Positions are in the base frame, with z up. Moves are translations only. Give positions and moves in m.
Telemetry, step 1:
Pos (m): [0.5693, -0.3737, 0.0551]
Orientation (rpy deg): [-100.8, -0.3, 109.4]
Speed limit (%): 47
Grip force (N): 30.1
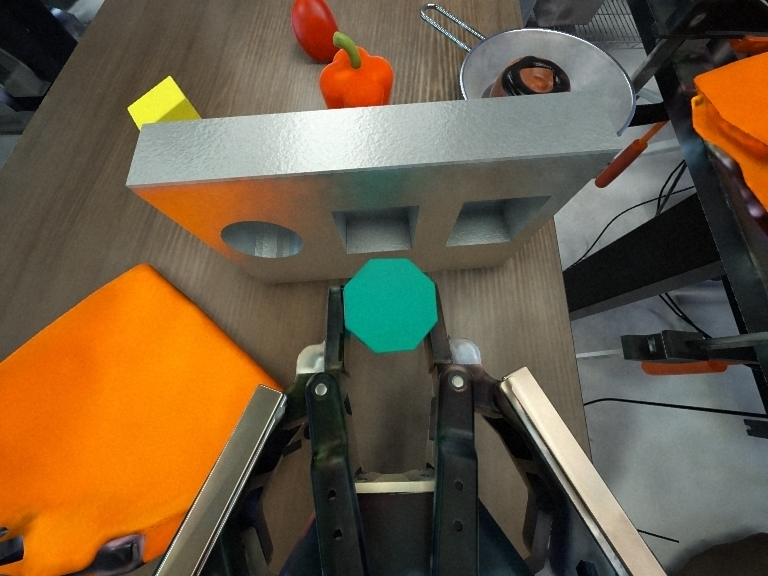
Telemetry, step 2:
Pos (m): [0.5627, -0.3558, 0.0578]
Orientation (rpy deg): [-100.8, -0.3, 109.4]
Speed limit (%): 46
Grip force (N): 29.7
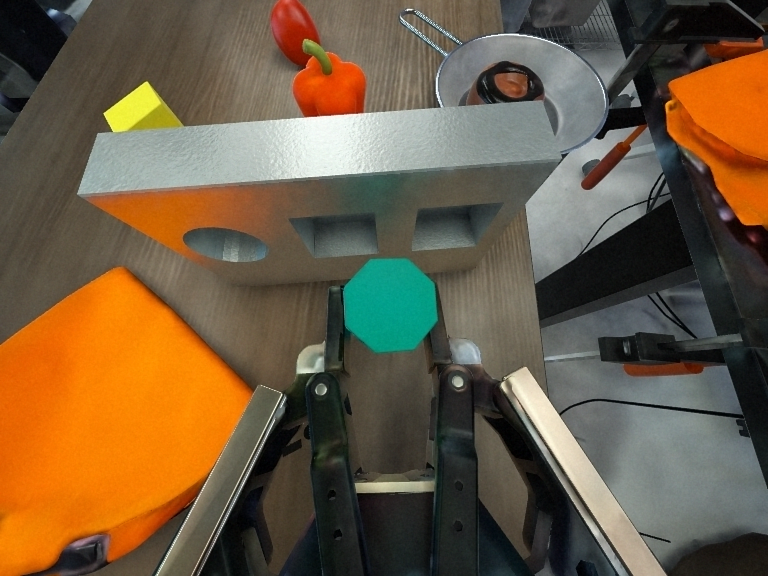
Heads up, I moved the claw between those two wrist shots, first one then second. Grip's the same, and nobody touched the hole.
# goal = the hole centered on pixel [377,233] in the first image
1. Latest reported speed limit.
46%

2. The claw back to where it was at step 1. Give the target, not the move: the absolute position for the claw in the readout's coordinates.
[0.5693, -0.3737, 0.0551]
